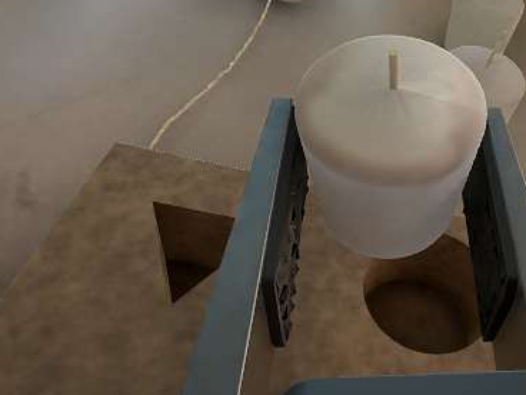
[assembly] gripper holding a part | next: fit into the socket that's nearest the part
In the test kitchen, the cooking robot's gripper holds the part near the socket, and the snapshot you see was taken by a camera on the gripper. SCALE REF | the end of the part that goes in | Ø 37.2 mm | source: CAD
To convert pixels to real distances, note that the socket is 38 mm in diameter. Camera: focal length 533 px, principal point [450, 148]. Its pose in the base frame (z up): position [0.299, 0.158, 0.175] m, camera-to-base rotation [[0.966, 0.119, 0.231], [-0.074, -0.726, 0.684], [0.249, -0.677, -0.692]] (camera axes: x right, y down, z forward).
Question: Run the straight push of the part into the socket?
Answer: Not yet. Tilt the part's upper end 6 degrees right and 9 degrees away from the camera, pivoting on its lower end. Shift the part 1.85 cm right and 0.45 cm toward the camera. Then slide it straight in.
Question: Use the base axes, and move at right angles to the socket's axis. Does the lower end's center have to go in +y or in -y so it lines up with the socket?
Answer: -y
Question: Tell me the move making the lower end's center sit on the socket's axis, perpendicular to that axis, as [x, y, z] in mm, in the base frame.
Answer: [16.2, -10.0, 0.0]
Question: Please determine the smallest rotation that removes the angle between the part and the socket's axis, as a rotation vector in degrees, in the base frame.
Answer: [-7, 8, 0]
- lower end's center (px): [388, 200]
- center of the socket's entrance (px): [431, 287]
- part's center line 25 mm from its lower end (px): [391, 140]
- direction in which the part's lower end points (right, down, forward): [-0.12, 0.60, 0.79]
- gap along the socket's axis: 2.41 cm
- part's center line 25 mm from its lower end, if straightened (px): [407, 131]
